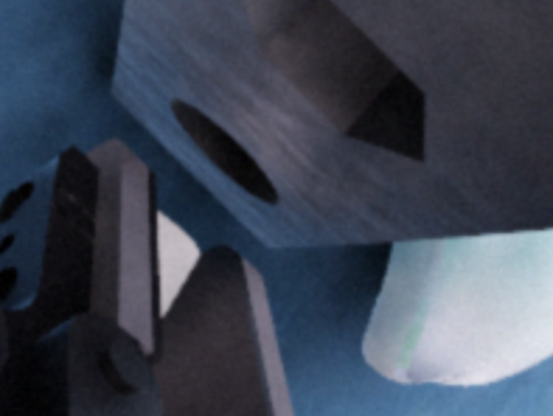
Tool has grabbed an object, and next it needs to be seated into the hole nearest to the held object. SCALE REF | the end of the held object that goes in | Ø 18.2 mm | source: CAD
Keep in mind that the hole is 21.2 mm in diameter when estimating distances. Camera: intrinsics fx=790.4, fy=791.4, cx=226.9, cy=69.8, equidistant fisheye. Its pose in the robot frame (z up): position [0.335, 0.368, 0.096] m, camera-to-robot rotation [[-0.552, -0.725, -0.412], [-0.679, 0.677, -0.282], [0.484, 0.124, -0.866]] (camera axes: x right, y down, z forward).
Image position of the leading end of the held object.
[156, 222]
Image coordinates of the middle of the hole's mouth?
[223, 153]
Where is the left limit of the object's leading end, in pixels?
[112, 189]
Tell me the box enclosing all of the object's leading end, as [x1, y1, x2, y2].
[112, 188, 202, 255]
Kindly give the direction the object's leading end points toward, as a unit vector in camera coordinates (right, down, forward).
[0.56, -0.73, 0.39]
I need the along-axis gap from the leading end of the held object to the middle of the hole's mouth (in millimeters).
13.4
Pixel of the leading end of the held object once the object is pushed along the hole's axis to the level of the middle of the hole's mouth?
[219, 157]
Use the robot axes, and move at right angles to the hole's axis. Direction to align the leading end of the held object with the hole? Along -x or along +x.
+x
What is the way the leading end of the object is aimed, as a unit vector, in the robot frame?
[0.07, -0.98, -0.16]
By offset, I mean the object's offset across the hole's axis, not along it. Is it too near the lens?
No
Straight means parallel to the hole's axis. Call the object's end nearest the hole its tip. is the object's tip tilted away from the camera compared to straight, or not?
yes
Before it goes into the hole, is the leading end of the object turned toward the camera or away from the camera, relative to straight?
away
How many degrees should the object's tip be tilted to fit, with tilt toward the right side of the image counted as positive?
8°
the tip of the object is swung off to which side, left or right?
left
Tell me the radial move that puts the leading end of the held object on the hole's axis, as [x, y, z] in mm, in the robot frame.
[2.2, 0.0, 3.7]
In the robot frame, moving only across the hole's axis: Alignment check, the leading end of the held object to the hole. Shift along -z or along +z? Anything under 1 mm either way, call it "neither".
+z
